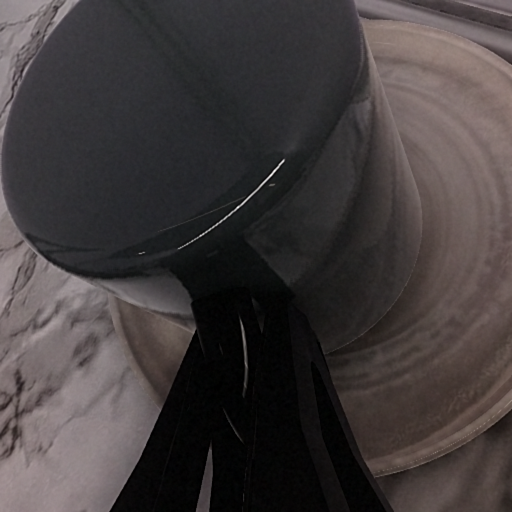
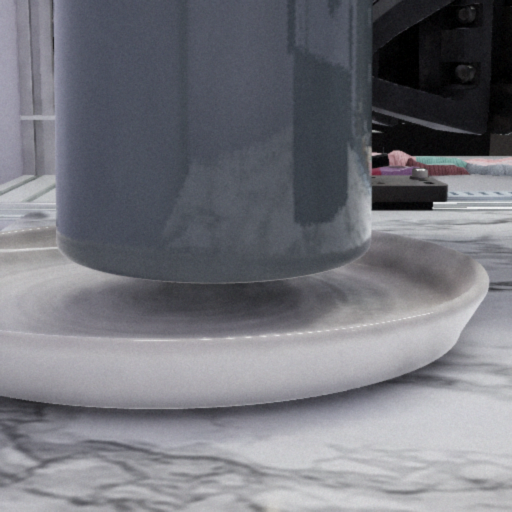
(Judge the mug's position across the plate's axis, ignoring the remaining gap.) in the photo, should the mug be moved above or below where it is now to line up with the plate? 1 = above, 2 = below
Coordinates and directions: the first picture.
1
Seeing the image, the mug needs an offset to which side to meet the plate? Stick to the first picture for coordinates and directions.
The right
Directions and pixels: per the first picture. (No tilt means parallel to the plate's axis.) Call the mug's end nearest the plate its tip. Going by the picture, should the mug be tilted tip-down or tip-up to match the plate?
tip-up
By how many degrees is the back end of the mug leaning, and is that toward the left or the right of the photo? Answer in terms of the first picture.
3°, toward the left.
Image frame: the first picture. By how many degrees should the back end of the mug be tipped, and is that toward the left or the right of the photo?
3°, toward the right.
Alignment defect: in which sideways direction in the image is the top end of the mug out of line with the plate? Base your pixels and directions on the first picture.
Left
